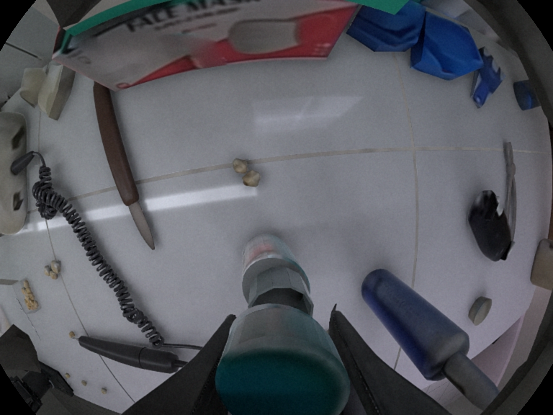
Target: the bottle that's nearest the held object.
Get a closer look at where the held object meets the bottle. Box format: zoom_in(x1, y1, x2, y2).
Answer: zoom_in(130, 175, 370, 415)
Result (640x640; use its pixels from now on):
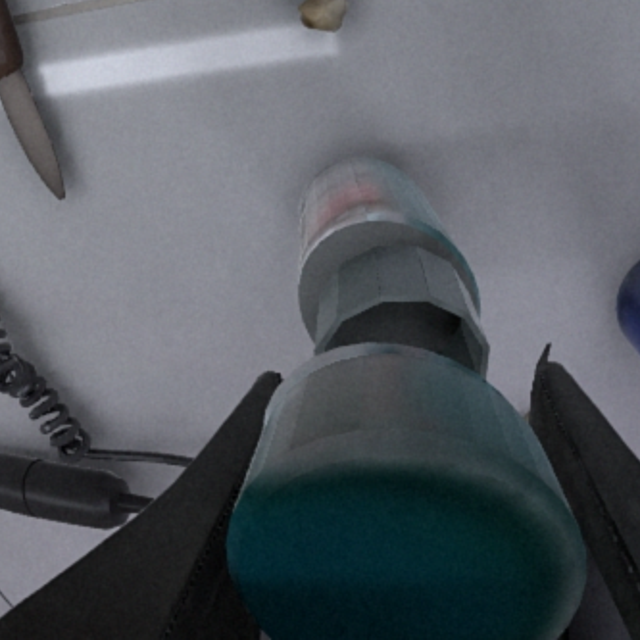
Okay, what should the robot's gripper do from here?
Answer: Swing the held object's tail end 6° right and 12° away from the camera, pivoting on its leading end. Shift the held object 2.4 mm right and 0.9 mm away from the camera. Then push it straight on.
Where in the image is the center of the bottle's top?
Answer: x=402, y=369
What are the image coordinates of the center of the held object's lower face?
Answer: x=400, y=482
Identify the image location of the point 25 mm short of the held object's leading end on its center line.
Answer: x=387, y=615
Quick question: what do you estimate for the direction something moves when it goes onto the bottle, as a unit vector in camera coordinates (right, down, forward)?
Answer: [-0.06, -0.14, 0.99]
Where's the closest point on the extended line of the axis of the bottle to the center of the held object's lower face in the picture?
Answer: x=419, y=484
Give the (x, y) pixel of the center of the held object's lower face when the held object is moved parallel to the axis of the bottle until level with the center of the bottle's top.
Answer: x=388, y=366
